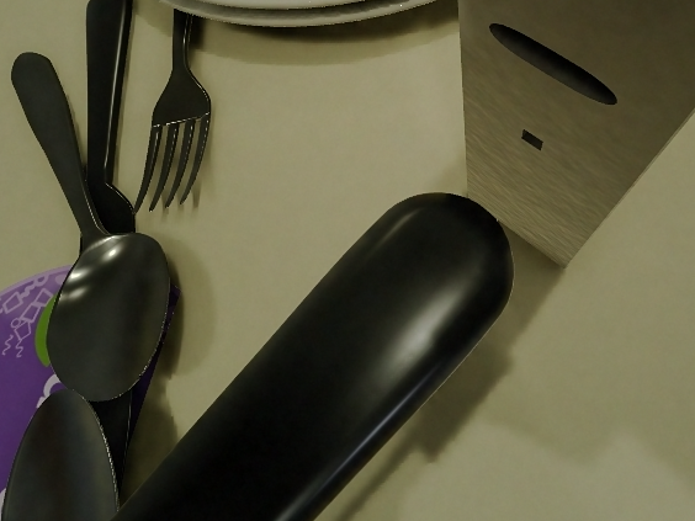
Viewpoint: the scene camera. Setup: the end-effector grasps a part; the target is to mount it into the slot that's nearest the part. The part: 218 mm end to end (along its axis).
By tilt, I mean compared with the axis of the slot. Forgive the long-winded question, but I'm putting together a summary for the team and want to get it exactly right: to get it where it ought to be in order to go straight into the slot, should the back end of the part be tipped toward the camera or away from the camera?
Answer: Away
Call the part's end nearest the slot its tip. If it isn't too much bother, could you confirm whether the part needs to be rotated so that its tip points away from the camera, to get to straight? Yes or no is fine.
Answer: No
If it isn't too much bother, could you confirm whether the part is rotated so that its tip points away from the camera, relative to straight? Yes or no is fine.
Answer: Yes
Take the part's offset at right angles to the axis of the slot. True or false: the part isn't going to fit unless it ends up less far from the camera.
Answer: True
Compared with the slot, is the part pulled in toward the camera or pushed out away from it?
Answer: Pushed out
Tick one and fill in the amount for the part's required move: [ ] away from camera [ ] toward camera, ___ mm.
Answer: Toward camera, 2.9 mm
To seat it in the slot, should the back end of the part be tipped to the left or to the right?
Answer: right
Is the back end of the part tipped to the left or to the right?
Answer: left
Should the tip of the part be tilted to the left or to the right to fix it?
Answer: The tip should be tilted to the left.
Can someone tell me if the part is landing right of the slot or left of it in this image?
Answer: It's landing right of it.
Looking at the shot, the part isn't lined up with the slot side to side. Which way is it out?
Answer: Right
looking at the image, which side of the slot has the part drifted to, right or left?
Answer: right
